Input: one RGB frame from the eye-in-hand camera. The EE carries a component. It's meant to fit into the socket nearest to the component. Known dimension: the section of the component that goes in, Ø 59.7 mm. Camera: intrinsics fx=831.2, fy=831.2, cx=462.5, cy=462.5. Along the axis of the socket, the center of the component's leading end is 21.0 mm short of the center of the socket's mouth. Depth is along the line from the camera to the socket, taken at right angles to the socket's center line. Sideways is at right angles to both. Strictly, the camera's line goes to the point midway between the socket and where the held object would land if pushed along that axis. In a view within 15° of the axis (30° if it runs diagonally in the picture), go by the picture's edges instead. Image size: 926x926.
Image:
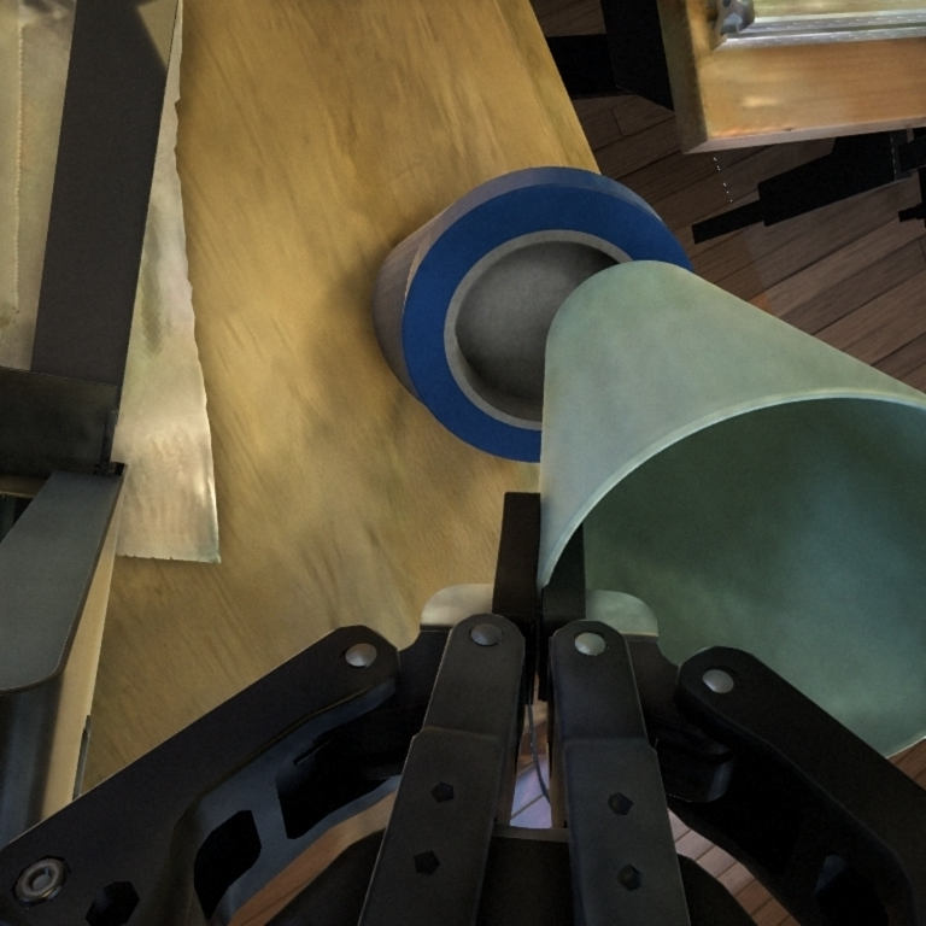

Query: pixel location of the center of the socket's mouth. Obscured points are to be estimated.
(551, 336)
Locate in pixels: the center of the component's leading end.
(634, 348)
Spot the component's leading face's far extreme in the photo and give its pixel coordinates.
(660, 421)
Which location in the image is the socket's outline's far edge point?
(582, 415)
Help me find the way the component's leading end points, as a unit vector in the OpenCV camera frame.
[-0.02, -0.49, 0.87]
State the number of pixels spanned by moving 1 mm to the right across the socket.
3.0
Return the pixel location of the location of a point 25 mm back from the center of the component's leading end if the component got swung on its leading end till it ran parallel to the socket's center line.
(651, 383)
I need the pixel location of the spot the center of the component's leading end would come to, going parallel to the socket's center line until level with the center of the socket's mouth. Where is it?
(622, 322)
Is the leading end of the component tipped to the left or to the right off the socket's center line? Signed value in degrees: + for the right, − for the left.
-1
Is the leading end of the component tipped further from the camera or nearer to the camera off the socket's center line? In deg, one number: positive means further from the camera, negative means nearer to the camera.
2
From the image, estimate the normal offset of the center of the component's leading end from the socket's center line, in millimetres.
24 mm
